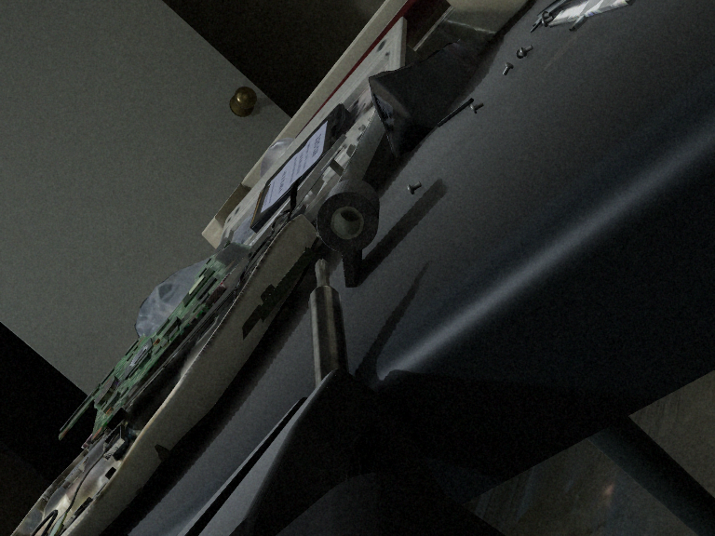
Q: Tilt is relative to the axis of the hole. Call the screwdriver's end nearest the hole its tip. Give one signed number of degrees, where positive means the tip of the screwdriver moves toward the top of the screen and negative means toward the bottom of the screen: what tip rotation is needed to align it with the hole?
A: -24
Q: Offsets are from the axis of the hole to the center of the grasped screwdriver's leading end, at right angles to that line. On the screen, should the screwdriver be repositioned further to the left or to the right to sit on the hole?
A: It should be repositioned further to the right.
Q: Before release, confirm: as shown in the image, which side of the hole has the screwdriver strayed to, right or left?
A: Left
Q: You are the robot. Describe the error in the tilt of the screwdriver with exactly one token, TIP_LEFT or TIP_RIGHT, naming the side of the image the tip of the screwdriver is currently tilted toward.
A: TIP_LEFT
